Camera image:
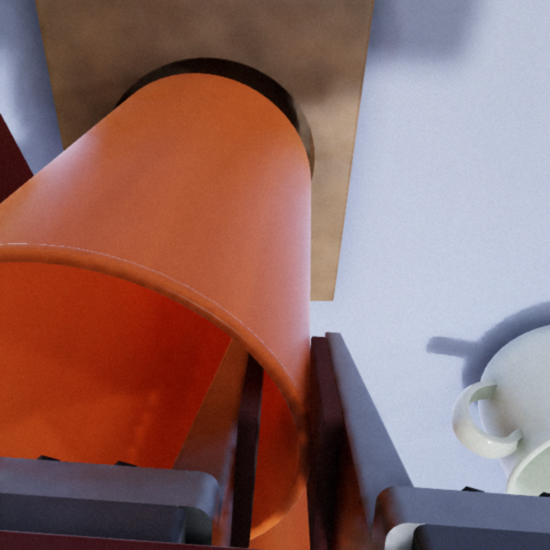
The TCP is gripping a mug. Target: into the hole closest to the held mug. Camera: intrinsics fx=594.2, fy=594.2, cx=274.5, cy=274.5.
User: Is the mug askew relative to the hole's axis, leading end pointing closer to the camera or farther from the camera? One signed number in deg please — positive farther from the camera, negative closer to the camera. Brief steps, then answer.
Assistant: Leading end at (206, 177)
50 mm back along its center line: (166, 265)
If it were straight, that would be at (200, 271)
The difference has a component of 2.3 px closer to the camera
At about 3.07 px/mm, that's 2.3 / 3.07 = 0.7 mm
Its rear end leans asin(0.7 / 50) = 1° that way, so its leading end points farther from the camera
Final answer: 1

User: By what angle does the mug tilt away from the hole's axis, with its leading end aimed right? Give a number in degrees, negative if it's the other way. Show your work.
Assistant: Leading end at (206, 177)
50 mm back along its center line: (166, 265)
If it were straight, that would be at (200, 271)
The difference has a component of 33.8 px left
At about 3.91 px/mm, that's 33.8 / 3.91 = 8.6 mm
Its rear end leans asin(8.6 / 50) = 10° that way, so its leading end points right
Final answer: 10

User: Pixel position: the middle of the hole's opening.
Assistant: (210, 163)

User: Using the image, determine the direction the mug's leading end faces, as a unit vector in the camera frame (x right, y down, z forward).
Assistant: [0.11, -0.58, 0.80]

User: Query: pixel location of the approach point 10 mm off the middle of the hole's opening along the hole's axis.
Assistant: (209, 177)

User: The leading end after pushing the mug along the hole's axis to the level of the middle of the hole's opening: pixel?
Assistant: (207, 163)

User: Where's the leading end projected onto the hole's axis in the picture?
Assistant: (209, 178)
